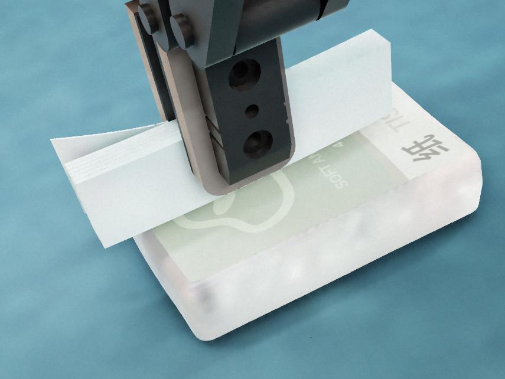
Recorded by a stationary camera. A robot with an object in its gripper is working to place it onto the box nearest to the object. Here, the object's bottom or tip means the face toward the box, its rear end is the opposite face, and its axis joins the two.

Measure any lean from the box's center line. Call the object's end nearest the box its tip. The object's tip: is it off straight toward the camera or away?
Away, by 2°.
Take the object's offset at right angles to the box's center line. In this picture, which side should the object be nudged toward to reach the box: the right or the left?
It should be nudged toward the right.
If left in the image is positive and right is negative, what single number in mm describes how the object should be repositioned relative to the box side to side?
-10 mm
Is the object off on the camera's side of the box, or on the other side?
the camera's side
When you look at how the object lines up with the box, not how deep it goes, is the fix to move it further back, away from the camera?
Yes
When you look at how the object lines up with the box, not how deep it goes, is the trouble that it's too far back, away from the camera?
No
